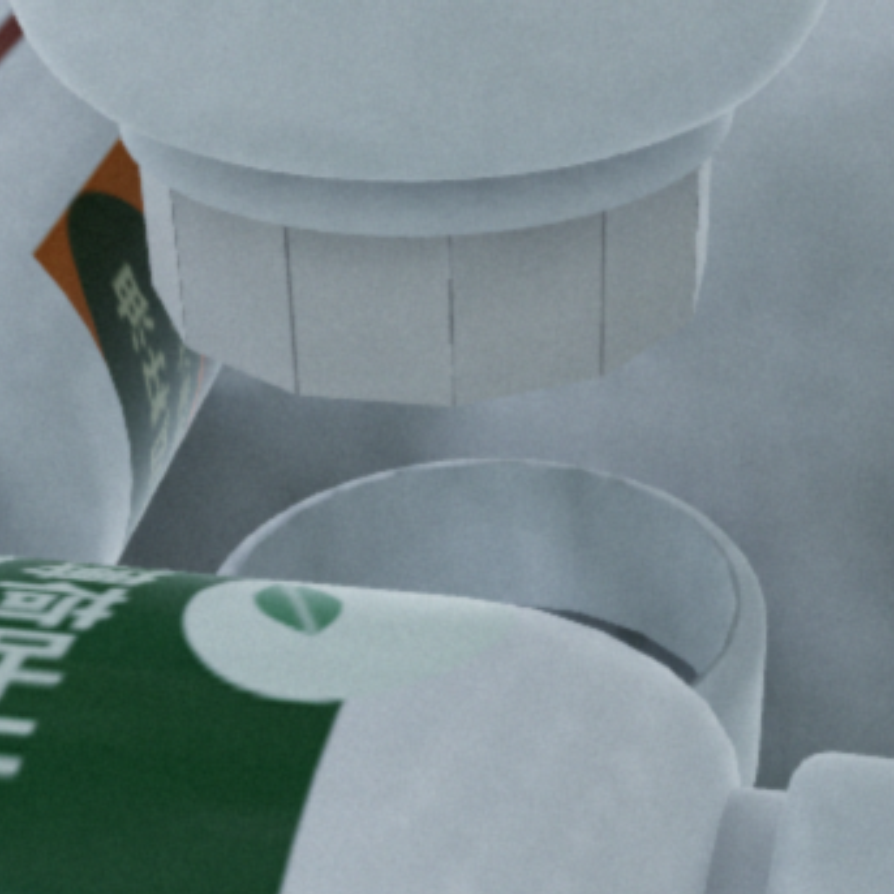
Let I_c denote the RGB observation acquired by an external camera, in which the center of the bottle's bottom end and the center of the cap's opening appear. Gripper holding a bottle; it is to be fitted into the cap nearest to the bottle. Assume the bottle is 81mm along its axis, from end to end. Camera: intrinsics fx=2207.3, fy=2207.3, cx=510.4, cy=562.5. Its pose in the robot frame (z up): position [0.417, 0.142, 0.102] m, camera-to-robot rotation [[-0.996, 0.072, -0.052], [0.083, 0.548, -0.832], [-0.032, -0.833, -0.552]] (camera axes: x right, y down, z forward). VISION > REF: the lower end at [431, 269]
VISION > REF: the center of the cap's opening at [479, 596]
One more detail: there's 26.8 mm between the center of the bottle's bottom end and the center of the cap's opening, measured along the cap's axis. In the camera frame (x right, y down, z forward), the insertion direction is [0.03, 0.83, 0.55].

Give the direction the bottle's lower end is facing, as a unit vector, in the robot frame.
[0.02, -0.01, -1.00]
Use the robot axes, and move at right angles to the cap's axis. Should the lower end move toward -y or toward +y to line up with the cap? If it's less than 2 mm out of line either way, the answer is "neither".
-y
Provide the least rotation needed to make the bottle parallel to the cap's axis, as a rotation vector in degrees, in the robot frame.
[1, 1, 0]
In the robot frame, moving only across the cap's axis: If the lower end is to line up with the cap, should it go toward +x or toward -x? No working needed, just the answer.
-x
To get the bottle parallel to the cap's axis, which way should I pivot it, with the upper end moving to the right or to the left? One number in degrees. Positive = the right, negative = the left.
-1
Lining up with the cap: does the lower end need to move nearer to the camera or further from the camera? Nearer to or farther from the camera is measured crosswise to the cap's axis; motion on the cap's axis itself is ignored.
Further
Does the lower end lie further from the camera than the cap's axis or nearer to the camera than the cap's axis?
Nearer
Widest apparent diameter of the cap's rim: 511 px
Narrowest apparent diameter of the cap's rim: 289 px
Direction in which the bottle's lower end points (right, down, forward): [0.01, 0.83, 0.56]
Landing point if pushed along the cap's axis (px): [452, 624]
